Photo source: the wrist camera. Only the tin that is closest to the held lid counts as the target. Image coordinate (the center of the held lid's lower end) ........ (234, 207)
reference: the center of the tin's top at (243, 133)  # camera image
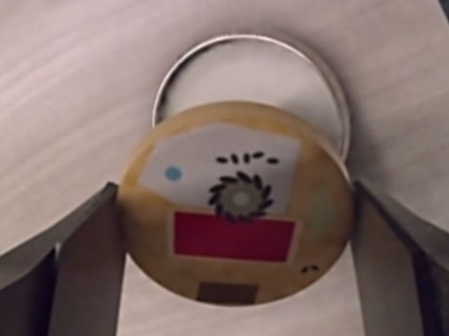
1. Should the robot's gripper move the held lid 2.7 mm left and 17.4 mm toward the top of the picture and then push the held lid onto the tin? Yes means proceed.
No. Tilt the held lid's rear end 13.4 deg left and 14.4 deg toward the top of the picture, pivoting on its leading end. Then make that move, and guide it straight on.

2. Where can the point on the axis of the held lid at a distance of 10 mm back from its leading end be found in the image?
(234, 228)

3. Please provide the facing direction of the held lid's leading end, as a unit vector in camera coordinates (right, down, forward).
[0.02, -0.62, 0.78]

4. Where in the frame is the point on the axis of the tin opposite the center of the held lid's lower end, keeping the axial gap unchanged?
(226, 150)

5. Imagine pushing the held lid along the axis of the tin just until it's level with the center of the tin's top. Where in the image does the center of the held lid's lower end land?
(250, 183)
